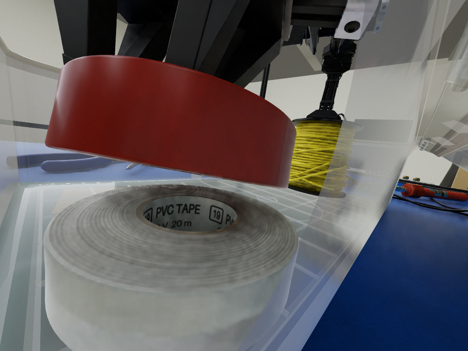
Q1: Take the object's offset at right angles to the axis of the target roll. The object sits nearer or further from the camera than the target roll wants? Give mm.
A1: Further, 5.0 mm.

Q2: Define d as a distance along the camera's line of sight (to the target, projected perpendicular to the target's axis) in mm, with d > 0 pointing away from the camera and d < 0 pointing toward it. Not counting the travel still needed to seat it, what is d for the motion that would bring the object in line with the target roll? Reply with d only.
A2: -5.0

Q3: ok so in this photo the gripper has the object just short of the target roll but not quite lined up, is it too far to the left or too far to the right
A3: too far to the left

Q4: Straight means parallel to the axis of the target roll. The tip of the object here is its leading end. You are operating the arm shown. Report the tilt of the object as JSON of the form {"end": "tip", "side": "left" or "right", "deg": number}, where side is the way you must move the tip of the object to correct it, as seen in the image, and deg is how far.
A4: {"end": "tip", "side": "right", "deg": 4.1}

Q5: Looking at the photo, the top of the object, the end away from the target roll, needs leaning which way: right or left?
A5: left

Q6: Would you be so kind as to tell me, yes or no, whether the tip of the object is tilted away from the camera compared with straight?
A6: No

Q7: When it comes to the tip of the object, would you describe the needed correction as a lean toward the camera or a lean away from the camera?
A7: Away
